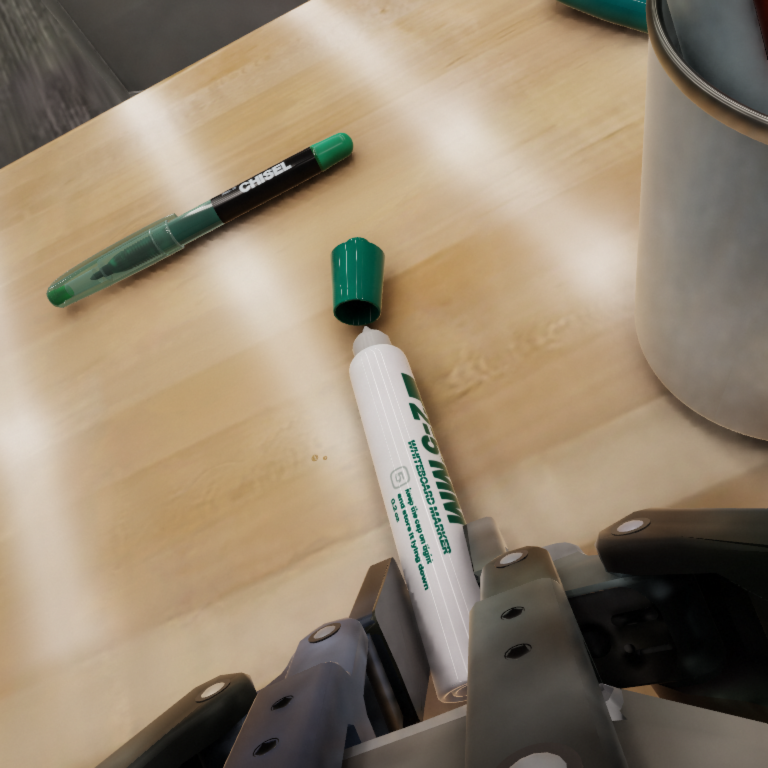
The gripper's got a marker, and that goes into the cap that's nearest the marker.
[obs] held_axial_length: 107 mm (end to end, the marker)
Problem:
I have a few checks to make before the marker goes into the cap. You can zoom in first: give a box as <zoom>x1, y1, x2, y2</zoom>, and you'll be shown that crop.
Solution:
<zoom>240, 260, 470, 490</zoom>
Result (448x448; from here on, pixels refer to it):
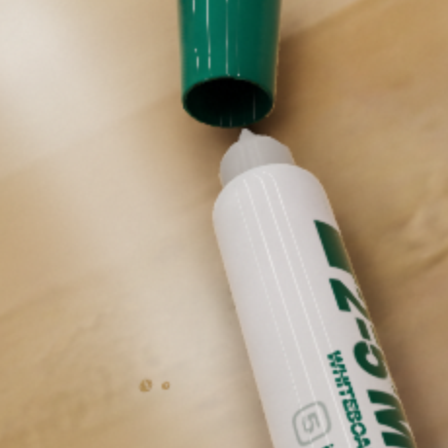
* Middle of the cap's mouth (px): x=228, y=103
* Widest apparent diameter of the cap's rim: 85 px
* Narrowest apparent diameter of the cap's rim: 48 px
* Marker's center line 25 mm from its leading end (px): x=282, y=249
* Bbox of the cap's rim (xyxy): [185, 78, 270, 126]
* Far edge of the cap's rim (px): x=228, y=126
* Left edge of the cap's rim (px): x=185, y=102
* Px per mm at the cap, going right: 6.2
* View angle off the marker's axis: 46.3 deg
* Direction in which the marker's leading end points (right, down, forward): [-0.24, -0.75, 0.62]
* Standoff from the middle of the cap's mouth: 5.1 mm
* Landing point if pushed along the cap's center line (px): x=244, y=104
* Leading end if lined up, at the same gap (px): x=227, y=129
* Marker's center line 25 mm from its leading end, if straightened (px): x=244, y=271

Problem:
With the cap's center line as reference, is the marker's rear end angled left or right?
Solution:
Right

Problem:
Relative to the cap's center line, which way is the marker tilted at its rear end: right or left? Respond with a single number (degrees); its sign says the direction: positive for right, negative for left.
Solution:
12.8

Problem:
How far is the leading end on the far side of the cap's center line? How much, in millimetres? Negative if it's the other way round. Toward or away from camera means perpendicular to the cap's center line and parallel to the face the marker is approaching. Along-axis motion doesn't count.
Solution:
0.3

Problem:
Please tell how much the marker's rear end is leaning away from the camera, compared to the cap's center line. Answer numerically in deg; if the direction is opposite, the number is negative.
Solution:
-12.1

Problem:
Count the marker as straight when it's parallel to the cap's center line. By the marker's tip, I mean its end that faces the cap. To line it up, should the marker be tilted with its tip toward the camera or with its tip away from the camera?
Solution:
Tilt it 12.1° with its tip toward the camera.
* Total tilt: 17.5 deg
